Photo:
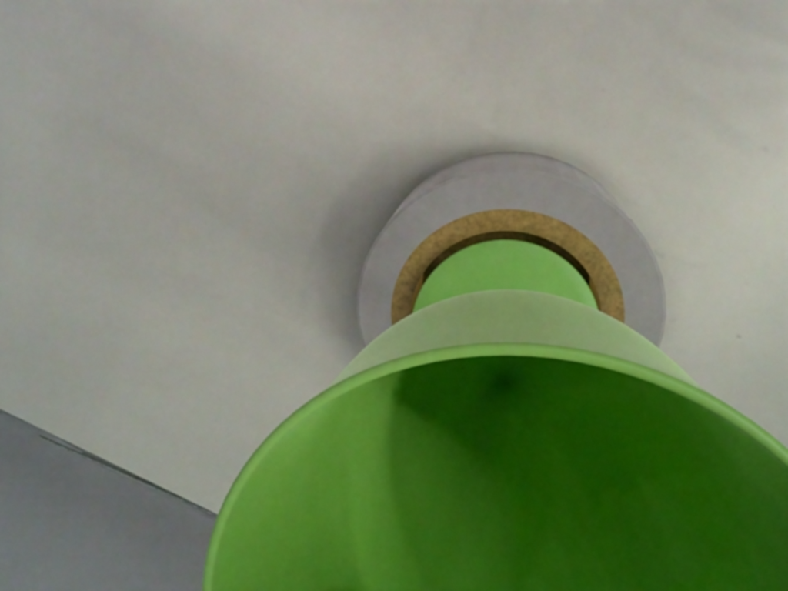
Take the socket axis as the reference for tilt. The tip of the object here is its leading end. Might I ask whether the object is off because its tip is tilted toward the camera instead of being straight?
No
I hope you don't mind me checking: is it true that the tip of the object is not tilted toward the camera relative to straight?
Yes
